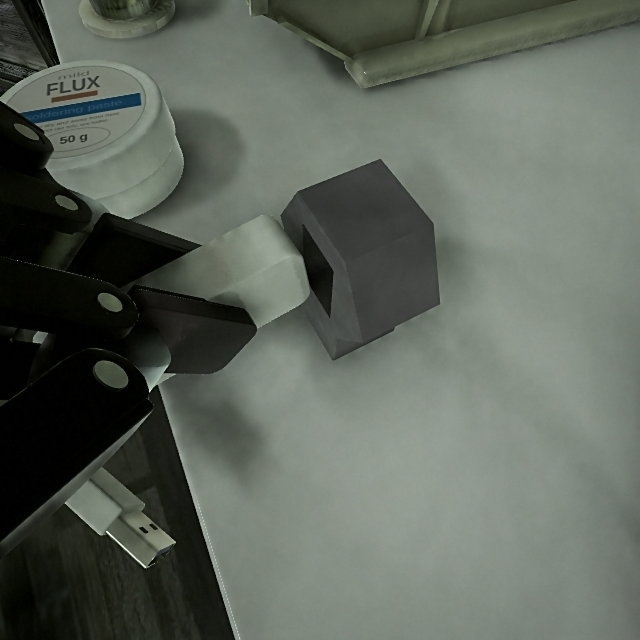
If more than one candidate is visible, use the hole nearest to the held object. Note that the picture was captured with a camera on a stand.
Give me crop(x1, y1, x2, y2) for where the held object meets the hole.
crop(180, 90, 450, 360)
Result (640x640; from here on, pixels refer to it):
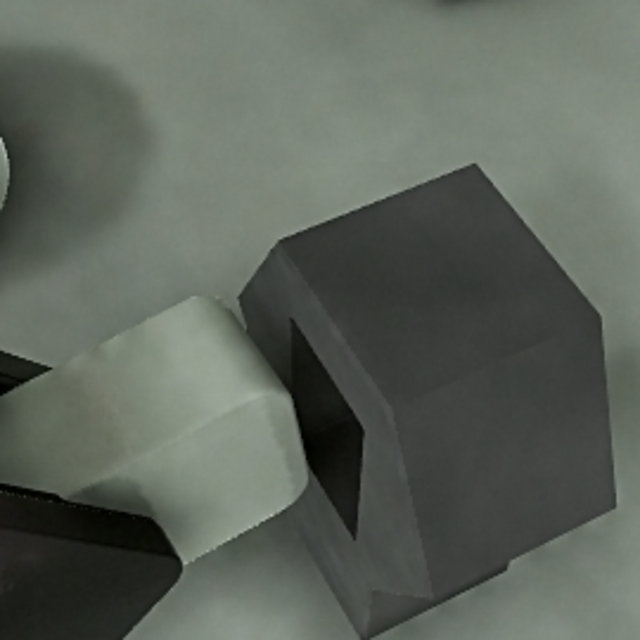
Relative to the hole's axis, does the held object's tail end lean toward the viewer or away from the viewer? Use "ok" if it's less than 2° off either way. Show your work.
If it were straight, the held object would be seen about 77° from end-on
It's seen about 80° from end-on
Its tail end leans 80 - 77 = 3° away from the viewer, so its leading end points toward the viewer
So: away
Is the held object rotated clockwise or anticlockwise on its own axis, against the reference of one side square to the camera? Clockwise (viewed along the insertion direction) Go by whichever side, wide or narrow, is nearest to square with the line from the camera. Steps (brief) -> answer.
Across its leading end, its midline runs from [240, 348] to [303, 440]
Square to the camera, that would run from [238, 332] to [302, 452]
So it's rolled about 35° anticlockwise
So: anticlockwise
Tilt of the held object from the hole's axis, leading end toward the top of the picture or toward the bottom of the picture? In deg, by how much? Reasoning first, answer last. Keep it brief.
Leading end at [271, 393]
20 mm back along its center line: [122, 472]
If it were straight, that would be at [116, 459]
The difference has a component of 14.5 px toward the bottom of the picture
At about 8.71 px/mm, that's 14.5 / 8.71 = 1.7 mm
Its tail end leans asin(1.7 / 20) = 5° that way, so its leading end points toward the top of the picture
So: 5° up
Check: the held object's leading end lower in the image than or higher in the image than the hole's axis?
higher
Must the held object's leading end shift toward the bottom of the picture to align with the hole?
yes
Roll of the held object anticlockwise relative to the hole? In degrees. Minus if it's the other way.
3
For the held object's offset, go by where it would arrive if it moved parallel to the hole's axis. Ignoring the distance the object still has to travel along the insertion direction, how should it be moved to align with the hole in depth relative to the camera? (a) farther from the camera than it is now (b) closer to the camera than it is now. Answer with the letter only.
b
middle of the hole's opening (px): [325, 436]
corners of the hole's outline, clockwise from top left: [289, 313], [364, 428], [356, 543], [294, 442]
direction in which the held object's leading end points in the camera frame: [0.86, -0.49, 0.15]
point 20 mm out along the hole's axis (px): [171, 504]
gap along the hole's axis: 3.4 mm
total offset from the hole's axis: 7.7 mm
